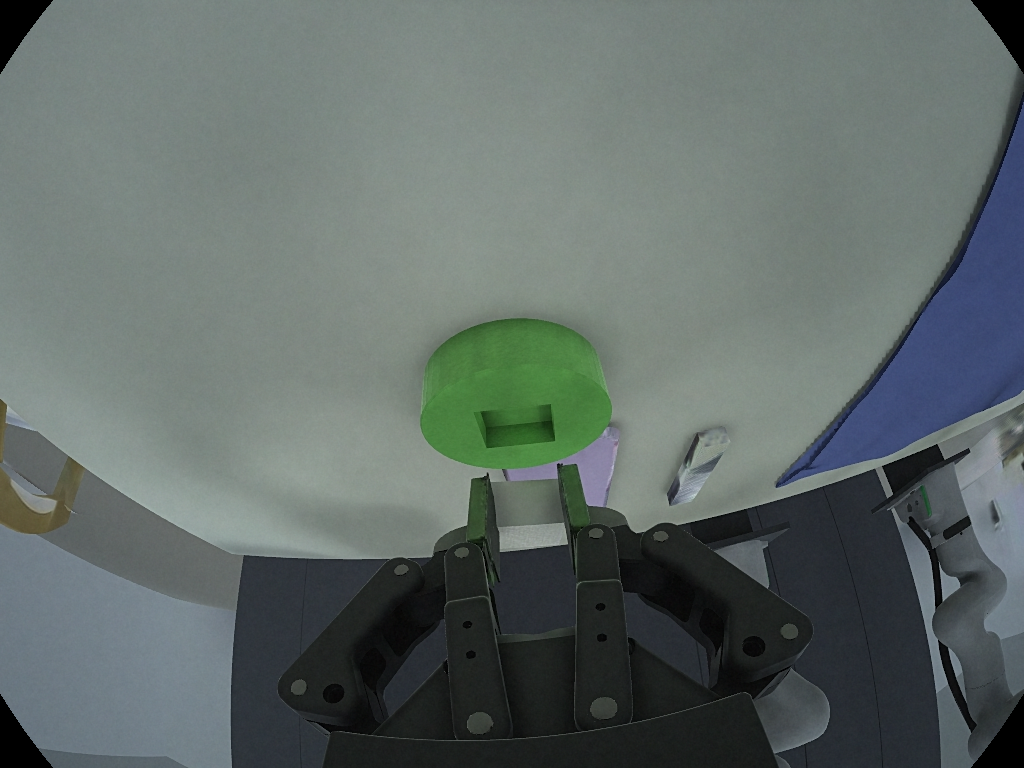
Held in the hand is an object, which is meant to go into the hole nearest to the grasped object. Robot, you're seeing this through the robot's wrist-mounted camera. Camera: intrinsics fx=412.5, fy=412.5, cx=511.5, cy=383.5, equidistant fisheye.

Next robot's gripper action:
Tilt the object's rear end 3° to the far side, pivoting on its leading end. Roll it 8° counterclockwise, as seen from its rear end. Move the object 9 mm to the near side. Then push it straight in.
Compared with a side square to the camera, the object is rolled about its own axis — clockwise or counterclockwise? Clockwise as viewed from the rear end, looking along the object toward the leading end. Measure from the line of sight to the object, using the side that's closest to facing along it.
clockwise
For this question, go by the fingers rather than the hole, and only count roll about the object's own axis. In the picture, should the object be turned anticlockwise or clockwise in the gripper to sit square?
anticlockwise
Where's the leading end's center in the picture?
(523, 494)
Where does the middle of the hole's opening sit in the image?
(517, 427)
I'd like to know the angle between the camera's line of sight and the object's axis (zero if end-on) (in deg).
65
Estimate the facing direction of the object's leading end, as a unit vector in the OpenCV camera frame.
[-0.08, -0.75, 0.65]
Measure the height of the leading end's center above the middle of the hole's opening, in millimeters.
30
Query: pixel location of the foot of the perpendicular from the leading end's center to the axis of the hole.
(522, 486)
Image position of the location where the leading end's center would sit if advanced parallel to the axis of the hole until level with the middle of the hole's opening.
(518, 437)
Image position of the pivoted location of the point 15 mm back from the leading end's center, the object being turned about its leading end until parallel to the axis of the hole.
(526, 526)
